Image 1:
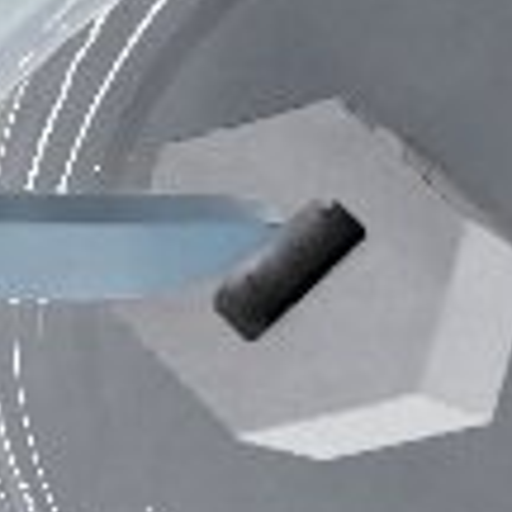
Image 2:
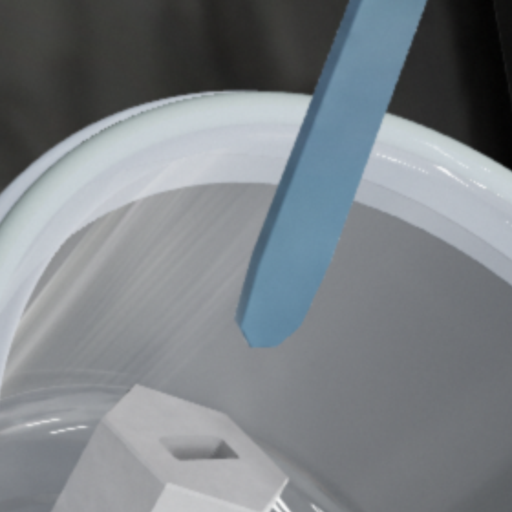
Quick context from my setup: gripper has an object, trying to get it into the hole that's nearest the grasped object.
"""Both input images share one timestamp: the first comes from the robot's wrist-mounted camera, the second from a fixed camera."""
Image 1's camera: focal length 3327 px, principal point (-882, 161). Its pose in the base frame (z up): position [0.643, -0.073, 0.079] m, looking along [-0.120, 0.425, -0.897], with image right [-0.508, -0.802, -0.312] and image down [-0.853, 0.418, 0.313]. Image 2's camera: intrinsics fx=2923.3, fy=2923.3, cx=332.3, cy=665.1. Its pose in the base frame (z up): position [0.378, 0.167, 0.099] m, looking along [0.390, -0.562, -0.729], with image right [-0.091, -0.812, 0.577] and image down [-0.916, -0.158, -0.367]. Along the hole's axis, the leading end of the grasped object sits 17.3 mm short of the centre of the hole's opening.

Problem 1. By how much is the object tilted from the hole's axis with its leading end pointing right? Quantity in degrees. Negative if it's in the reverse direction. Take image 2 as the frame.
9
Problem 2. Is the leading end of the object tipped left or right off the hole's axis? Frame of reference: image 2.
Right
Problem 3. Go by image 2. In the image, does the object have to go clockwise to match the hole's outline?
No.
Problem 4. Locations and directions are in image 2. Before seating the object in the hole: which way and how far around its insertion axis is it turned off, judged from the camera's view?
clockwise 14°
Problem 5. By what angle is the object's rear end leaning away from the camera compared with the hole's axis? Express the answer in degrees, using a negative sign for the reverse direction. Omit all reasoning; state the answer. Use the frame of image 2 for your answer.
-7
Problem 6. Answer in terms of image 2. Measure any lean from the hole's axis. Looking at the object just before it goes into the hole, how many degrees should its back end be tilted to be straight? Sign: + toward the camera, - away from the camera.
-7°
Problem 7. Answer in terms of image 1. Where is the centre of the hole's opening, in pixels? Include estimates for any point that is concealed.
(286, 266)
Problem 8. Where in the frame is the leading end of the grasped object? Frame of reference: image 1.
(240, 244)
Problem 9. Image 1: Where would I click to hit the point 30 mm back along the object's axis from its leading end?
(62, 238)
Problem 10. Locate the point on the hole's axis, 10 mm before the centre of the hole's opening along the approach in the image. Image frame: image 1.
(258, 253)
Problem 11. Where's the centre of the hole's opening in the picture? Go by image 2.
(197, 447)
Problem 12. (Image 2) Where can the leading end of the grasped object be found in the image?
(259, 343)
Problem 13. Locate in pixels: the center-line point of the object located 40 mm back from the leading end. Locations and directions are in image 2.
(354, 72)
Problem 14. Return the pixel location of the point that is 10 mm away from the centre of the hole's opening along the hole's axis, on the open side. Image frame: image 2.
(231, 386)
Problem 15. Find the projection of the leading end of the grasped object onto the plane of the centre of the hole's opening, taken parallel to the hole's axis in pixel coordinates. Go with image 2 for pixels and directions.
(200, 448)
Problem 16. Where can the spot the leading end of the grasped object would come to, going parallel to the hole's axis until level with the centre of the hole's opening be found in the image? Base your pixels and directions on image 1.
(291, 267)
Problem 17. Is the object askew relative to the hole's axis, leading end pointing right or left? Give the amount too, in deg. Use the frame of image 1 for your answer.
Right, 10°
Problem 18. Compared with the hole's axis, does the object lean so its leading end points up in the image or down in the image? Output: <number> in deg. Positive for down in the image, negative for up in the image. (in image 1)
-5
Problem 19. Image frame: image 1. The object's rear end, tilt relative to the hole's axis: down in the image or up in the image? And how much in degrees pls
Down, 5°
